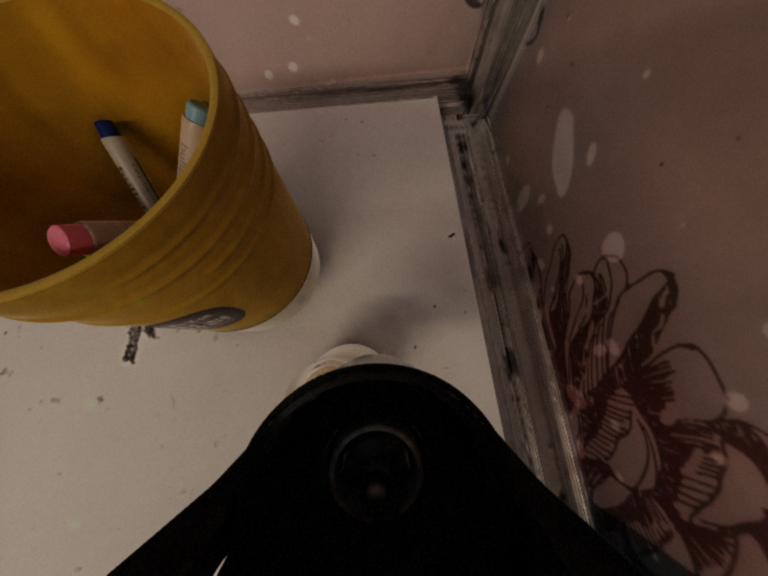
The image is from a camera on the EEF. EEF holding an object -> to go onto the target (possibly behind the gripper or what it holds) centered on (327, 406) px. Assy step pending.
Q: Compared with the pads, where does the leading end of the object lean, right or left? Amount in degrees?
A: 1 degree left

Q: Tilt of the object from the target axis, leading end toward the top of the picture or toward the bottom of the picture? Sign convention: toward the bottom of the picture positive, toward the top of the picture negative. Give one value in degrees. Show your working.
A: Leading end at (376, 409)
50 mm back along its center line: (376, 496)
If it were straight, that would be at (368, 451)
The difference has a component of 47.0 px toward the bottom of the picture
At about 4.89 px/mm, that's 47.0 / 4.89 = 9.6 mm
Its rear end leans asin(9.6 / 50) = 11° that way, so its leading end points toward the top of the picture
=> -11

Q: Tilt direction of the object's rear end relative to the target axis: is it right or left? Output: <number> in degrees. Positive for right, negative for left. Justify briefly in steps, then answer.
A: Leading end at (376, 409)
50 mm back along its center line: (376, 496)
If it were straight, that would be at (368, 451)
The difference has a component of 8.0 px right
At about 4.25 px/mm, that's 8.0 / 4.25 = 1.9 mm
Its rear end leans asin(1.9 / 50) = 2° that way, so its leading end points left
=> +2

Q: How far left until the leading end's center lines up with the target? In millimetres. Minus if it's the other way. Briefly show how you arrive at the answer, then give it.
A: Leading end at (376, 409), target at (327, 406)
Gap along the axis ≈ 5.2 mm
Pushed straight on, it lands at (376, 406)
Its miss has a component of 49.1 px right
Scale that way ≈ 2.24 px/mm
Offset = 49.1 / 2.24 = 21.9 mm
=> +21.9

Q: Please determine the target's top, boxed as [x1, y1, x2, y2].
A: [282, 360, 372, 457]

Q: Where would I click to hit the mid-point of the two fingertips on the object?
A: (378, 421)

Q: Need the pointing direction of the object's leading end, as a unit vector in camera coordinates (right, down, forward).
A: [-0.03, 0.06, 1.00]
